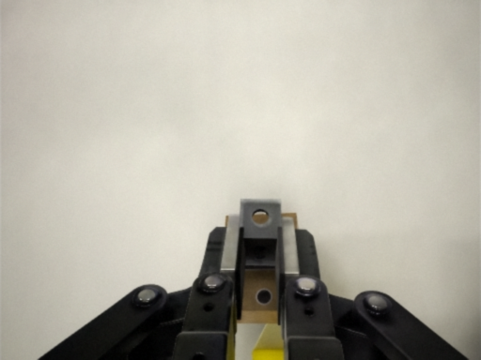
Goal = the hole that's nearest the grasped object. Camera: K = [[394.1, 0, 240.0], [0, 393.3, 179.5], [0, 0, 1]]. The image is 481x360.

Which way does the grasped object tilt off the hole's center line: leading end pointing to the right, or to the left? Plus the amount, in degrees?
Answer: left, 8.1°
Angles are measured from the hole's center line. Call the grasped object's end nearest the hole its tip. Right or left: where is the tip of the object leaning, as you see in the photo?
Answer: left
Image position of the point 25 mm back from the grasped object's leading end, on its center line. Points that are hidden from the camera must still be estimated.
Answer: [260, 236]
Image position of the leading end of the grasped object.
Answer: [260, 262]
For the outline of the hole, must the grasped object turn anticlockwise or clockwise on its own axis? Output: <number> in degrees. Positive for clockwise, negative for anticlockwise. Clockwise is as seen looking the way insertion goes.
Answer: 1.1
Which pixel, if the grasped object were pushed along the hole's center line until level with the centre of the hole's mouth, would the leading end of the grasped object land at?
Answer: [261, 264]
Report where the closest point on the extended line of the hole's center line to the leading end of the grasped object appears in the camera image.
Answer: [263, 260]
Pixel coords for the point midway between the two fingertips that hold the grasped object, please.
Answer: [260, 233]
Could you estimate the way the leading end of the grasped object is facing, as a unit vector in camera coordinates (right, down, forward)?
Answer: [0.04, 0.55, 0.83]
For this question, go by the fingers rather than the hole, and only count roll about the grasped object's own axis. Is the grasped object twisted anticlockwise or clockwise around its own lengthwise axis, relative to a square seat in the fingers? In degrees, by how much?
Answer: anticlockwise, 0.1°
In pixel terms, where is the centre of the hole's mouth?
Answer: [264, 262]
